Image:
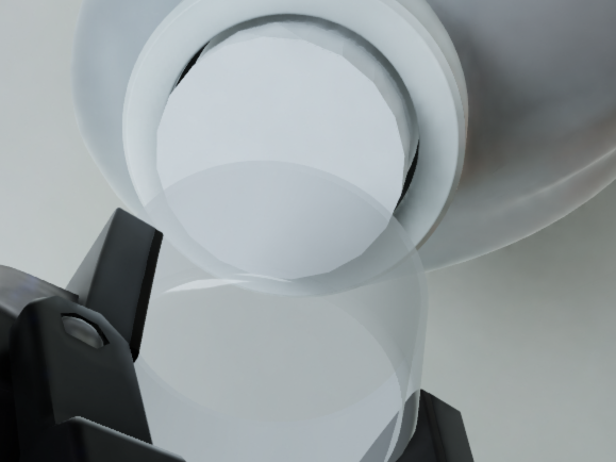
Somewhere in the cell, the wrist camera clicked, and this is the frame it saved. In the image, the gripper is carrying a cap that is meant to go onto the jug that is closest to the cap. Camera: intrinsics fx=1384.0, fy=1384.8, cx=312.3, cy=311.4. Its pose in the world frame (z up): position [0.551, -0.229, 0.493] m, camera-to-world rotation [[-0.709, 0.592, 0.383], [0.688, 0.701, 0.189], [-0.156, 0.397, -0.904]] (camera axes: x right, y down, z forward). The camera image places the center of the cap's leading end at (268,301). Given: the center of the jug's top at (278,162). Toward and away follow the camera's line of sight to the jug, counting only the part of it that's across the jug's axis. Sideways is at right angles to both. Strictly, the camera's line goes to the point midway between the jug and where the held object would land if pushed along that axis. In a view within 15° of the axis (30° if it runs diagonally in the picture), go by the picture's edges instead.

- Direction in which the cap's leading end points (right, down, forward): [0.09, -0.55, 0.83]
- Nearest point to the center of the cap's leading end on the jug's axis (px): (243,222)
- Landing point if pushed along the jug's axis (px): (300,233)
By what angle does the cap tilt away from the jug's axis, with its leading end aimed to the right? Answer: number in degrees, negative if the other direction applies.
-8
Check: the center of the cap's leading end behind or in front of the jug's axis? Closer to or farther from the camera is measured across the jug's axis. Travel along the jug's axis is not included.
Behind
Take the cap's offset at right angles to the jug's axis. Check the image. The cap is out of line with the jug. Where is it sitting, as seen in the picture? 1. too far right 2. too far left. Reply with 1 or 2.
1
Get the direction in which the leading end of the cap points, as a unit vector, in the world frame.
[-0.07, -0.17, -0.98]
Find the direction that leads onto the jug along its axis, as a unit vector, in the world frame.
[0.00, 0.00, -1.00]
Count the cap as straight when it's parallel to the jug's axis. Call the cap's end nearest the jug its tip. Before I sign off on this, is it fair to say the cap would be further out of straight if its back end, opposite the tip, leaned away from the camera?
Yes
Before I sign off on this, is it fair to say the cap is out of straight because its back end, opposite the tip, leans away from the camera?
Yes
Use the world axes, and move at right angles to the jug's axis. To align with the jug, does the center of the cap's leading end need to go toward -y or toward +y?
-y
